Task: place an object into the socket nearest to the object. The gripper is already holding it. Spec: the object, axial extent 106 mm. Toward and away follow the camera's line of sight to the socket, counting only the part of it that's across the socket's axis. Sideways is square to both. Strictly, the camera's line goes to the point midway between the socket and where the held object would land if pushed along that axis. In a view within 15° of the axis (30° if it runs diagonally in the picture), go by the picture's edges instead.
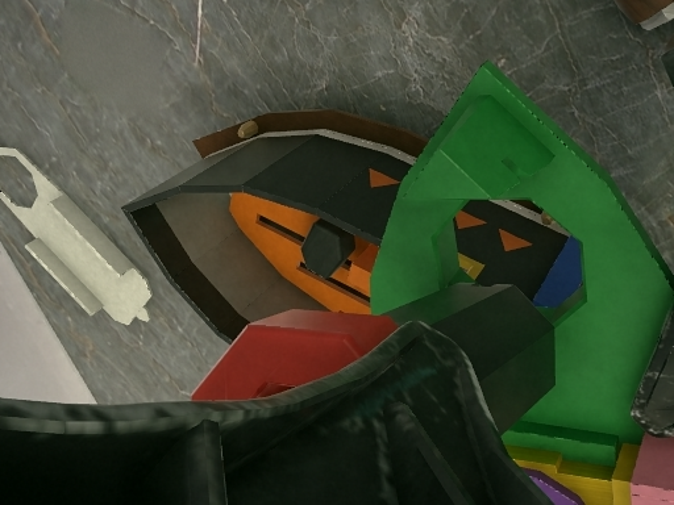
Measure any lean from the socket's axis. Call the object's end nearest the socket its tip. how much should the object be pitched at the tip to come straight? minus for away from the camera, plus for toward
+16°

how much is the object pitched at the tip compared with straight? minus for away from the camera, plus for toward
-16°

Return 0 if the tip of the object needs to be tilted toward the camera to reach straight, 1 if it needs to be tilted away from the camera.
0

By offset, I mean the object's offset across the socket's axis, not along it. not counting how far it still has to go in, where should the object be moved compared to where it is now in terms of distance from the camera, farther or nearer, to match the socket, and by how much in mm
nearer, 19.0 mm

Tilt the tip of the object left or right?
Left
